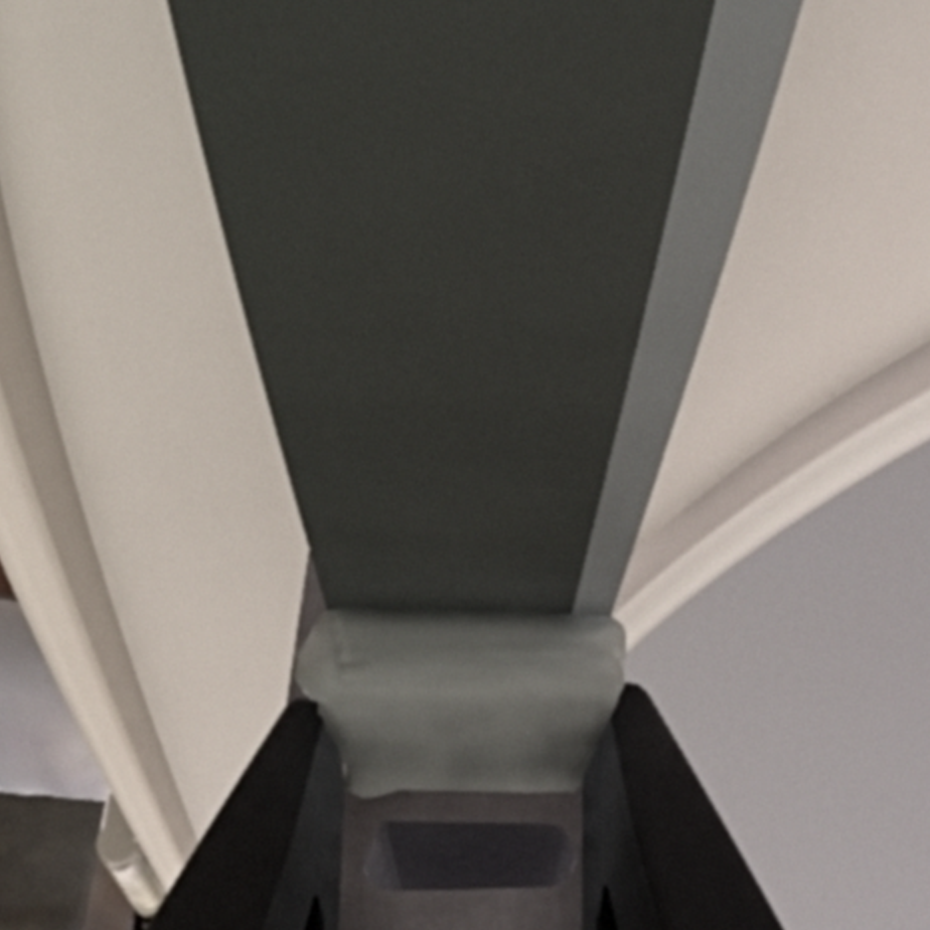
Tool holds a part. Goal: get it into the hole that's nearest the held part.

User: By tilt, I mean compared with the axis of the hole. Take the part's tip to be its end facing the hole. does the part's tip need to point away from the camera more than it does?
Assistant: no
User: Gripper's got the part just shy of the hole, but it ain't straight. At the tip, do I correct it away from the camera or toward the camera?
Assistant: Toward
